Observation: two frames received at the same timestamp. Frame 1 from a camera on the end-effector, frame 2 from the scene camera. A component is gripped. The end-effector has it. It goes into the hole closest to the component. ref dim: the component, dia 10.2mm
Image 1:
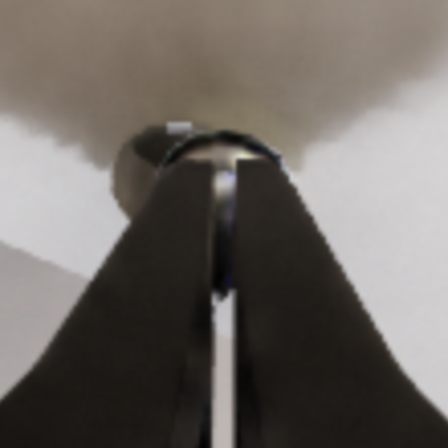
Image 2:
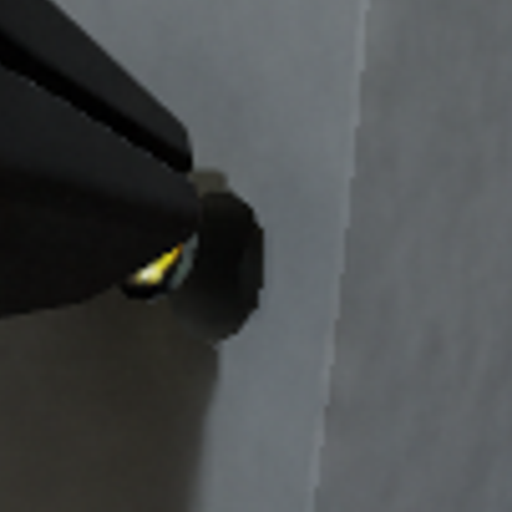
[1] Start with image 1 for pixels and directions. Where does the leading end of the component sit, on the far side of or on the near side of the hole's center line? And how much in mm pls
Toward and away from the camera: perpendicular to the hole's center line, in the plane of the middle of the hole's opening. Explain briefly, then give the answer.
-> Image 1: leading end at (225, 176), hole at (182, 183)
Image 2: leading end at (165, 234), hole at (212, 266)
Let g be the gap along the axis, d the offset away from image 1's camera, and s the offset to the right in image 1
s ≈ 3.1 mm
In image 1 it looks -0.8 mm out along the axis: 0.63 g + 0.77 d - 0.02 s = -0.8
In image 2 it looks 3.7 mm out along the axis: 0.76 g - 0.61 d + 0.23 s = 3.7
Solving: g = 1.9 mm, d = -2.5 mm
So: 2.5 mm to the near side
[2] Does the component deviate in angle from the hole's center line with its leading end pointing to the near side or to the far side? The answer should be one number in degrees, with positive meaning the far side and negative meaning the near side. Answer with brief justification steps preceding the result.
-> Leading end at (225, 176)
10 mm back along its center line: (218, 269)
If it were straight, that would be at (218, 271)
The difference has a component of 2.5 px to the near side
At about 11.5 px/mm, that's 2.5 / 11.5 = 0.2 mm
Its tail end leans asin(0.2 / 10) = 1° that way, so its leading end points to the far side
So: 1
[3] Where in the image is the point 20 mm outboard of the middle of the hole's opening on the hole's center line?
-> (161, 386)
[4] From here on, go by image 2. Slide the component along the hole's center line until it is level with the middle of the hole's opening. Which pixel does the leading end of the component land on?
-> (185, 236)
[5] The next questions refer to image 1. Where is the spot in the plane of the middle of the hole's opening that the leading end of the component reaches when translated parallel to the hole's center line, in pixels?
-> (226, 160)
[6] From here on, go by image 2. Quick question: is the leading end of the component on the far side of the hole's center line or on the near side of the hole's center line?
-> far side
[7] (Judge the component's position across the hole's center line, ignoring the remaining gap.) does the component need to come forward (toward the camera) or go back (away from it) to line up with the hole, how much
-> forward, 3.5 mm
